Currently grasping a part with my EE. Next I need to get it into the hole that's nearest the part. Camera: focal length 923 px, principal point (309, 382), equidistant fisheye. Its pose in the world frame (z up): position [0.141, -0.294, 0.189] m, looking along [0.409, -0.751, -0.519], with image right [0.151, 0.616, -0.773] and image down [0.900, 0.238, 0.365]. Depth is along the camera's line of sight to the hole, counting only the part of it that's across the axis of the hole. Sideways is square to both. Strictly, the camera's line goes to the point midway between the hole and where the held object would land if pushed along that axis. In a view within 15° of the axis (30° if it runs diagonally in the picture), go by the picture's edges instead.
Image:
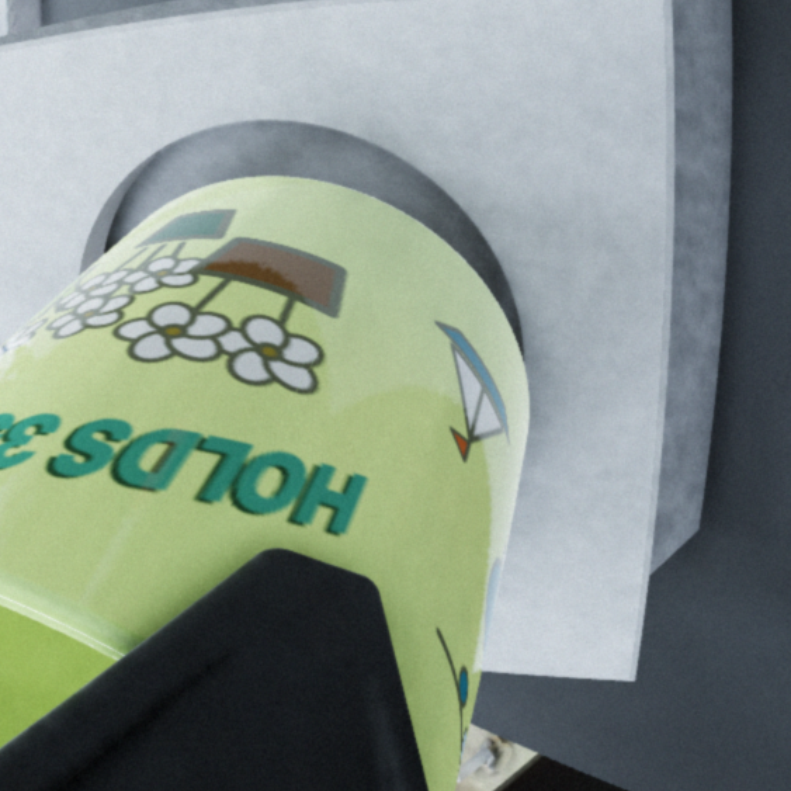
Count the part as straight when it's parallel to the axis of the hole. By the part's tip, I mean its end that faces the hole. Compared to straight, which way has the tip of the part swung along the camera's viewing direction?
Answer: Toward the camera
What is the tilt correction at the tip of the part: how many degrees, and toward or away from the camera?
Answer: 3° away from the camera
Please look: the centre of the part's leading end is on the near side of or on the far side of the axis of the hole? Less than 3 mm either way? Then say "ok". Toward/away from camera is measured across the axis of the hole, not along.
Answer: ok
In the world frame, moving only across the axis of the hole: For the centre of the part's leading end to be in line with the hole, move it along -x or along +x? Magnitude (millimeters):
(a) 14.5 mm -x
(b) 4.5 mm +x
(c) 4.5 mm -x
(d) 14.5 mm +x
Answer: c
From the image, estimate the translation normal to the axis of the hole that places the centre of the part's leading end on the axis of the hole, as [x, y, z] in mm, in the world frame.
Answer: [-4.5, -3.4, 2.6]
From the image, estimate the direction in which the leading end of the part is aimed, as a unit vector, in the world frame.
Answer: [-0.10, -0.54, -0.83]
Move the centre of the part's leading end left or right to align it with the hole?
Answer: left
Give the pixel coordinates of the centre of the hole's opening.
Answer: (285, 352)
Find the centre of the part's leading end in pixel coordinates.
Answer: (301, 388)
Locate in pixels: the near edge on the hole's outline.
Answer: (406, 161)
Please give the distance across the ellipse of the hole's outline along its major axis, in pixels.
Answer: 467 px
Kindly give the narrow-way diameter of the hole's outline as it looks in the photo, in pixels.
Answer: 395 px
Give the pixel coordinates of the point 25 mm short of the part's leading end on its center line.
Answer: (255, 469)
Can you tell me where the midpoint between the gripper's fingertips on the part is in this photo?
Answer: (288, 587)
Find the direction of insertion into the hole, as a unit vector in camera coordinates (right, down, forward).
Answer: [0.28, -0.47, 0.83]
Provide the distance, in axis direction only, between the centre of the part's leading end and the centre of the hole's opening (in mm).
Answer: 6.1 mm
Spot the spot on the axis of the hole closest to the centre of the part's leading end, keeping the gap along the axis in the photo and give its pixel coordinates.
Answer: (275, 367)
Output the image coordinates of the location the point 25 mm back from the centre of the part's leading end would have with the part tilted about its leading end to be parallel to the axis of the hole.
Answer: (256, 462)
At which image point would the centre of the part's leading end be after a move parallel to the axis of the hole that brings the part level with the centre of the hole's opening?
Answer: (311, 373)
